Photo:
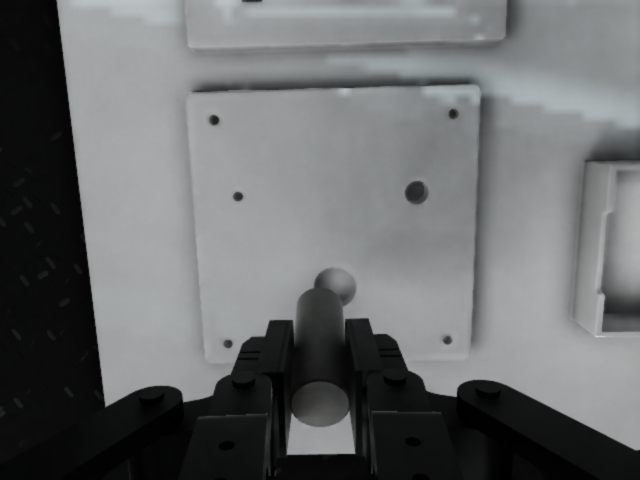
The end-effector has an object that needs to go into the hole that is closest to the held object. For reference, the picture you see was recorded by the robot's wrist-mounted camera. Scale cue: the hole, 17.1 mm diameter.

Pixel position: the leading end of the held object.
[319, 307]
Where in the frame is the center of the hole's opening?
[335, 287]
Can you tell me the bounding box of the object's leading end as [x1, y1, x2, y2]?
[296, 286, 342, 326]
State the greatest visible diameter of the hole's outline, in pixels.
43 px
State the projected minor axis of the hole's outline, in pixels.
41 px
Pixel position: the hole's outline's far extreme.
[335, 308]
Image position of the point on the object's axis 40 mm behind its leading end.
[320, 381]
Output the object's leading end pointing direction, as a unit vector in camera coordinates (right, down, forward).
[0.00, -0.40, 0.92]
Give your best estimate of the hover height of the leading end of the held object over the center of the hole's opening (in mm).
29 mm
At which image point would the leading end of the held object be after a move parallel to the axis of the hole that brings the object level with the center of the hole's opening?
[320, 282]
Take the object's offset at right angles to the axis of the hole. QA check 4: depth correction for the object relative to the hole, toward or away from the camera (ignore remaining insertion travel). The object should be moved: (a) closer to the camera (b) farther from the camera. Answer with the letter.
b
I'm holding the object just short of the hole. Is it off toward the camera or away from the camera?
It's off toward the camera.
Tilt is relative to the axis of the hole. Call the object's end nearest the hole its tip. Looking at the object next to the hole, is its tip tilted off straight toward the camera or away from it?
Its tip is tilted off toward the camera.
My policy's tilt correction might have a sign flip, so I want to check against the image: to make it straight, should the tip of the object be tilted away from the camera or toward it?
The tip should be tilted away from the camera.
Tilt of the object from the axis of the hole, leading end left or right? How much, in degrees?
left, 1.1 deg
